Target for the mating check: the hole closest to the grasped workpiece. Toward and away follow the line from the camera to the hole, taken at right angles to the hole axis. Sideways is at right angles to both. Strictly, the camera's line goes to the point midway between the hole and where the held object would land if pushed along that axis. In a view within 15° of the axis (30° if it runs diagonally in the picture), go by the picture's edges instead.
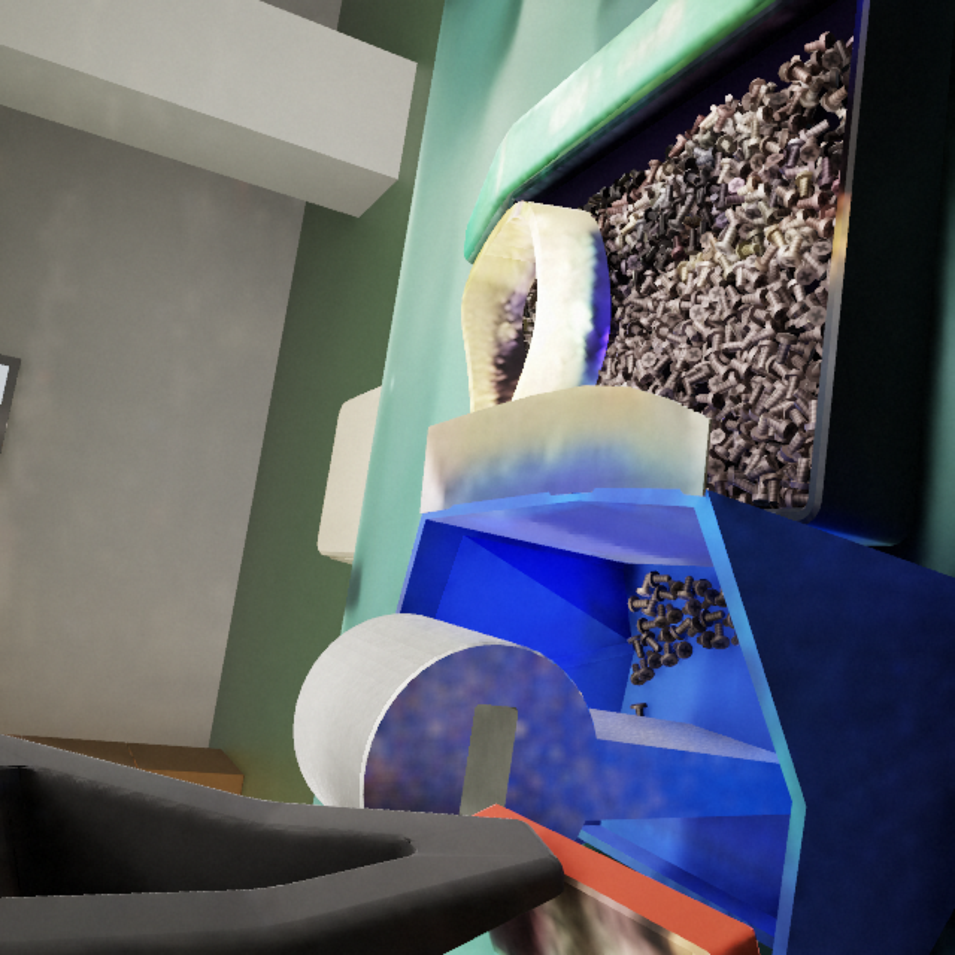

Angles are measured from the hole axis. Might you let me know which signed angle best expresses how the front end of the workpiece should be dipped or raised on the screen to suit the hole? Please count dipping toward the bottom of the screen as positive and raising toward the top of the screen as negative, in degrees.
-4.3°
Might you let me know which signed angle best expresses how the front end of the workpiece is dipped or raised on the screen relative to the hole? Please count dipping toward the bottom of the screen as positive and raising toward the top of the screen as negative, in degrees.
+4.3°
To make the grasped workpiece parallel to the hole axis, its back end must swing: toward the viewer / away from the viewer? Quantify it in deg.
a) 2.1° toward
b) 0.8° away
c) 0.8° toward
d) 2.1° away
a
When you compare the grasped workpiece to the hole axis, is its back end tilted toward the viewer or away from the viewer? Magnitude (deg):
2.1° away
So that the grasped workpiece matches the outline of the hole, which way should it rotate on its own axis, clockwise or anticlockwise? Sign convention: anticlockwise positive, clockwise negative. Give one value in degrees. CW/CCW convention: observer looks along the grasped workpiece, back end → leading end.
-24.0
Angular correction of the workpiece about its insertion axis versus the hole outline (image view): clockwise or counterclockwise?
clockwise
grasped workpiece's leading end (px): [493, 875]
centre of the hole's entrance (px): [487, 774]
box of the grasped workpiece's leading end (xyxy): [458, 800, 528, 952]
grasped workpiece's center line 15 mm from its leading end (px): [556, 914]
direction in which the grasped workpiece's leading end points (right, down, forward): [-0.49, 0.06, 0.87]
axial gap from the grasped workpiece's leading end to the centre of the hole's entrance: 8.3 mm
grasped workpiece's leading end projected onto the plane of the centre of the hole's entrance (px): [468, 854]
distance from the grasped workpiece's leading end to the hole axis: 11.2 mm
